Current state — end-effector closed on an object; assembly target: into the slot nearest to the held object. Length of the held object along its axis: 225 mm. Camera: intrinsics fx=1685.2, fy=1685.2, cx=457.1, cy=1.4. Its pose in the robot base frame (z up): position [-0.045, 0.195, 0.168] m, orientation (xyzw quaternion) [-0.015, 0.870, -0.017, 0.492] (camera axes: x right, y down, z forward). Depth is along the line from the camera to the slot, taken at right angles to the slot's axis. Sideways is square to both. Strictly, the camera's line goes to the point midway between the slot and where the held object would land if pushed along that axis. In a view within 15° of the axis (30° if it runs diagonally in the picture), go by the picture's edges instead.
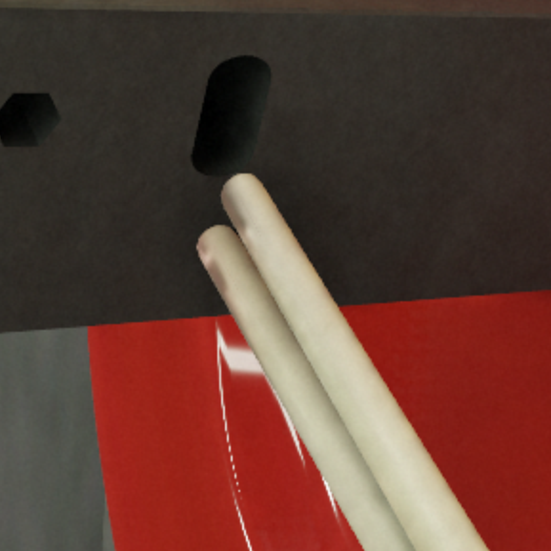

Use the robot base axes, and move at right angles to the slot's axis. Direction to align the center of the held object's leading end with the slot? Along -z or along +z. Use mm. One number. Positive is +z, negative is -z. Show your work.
Move right ≈ 5.0 mm, along [-0.29, -0.56, -0.78]
Move farther from the camera ≈ 0.6 mm, along [0.35, 0.69, -0.63]
z: 5.0 × -0.78 + 0.6 × -0.63 = -4.3 mm
So: -4.3
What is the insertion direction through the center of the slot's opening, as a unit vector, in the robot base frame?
[0.89, -0.45, 0.00]
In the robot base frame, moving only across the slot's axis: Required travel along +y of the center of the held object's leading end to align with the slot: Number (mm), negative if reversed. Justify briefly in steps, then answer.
Move right ≈ 5.0 mm, along [-0.29, -0.56, -0.78]
Move farther from the camera ≈ 0.6 mm, along [0.35, 0.69, -0.63]
y: 5.0 × -0.56 + 0.6 × 0.69 = -2.4 mm
So: -2.4
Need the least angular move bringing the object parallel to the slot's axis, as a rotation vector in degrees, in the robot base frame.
[5, 11, 16]
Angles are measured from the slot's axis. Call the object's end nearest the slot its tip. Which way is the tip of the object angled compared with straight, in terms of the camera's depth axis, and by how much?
Toward the camera, 20°
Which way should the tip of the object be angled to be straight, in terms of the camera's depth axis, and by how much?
Away from the camera, 20°
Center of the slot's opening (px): [231, 116]
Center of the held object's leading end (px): [223, 208]
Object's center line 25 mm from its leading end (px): [362, 443]
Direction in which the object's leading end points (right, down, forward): [-0.52, -0.68, 0.51]
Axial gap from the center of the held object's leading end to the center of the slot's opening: 11.2 mm
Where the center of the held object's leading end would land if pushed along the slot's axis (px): [182, 141]
